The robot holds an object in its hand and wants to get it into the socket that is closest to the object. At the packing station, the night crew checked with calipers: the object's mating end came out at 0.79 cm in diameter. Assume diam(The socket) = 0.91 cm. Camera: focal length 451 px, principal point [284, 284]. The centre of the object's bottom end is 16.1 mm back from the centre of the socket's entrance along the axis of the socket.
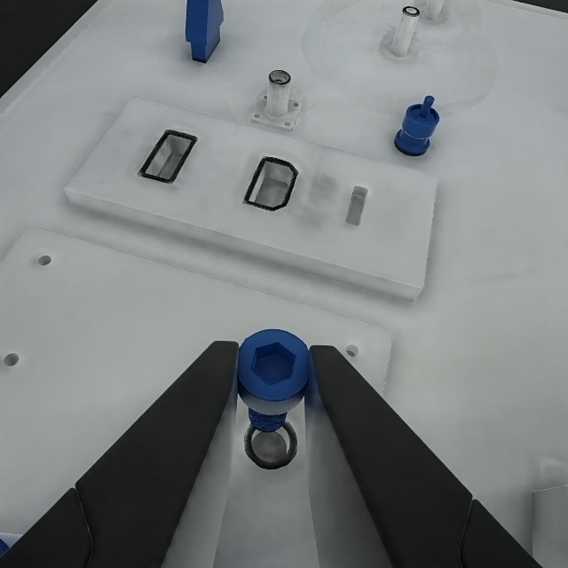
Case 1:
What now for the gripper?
Shift the object 2 mm to the right and 2 mm toward the bottom of the picture. Then slide it straight in.
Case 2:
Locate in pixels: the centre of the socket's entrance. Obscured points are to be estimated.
[270, 441]
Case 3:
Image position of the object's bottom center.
[267, 413]
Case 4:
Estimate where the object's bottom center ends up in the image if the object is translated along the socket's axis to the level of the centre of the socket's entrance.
[263, 431]
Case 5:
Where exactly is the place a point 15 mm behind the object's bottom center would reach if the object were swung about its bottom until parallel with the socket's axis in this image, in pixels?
[272, 391]
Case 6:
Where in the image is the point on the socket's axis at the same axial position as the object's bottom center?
[275, 424]
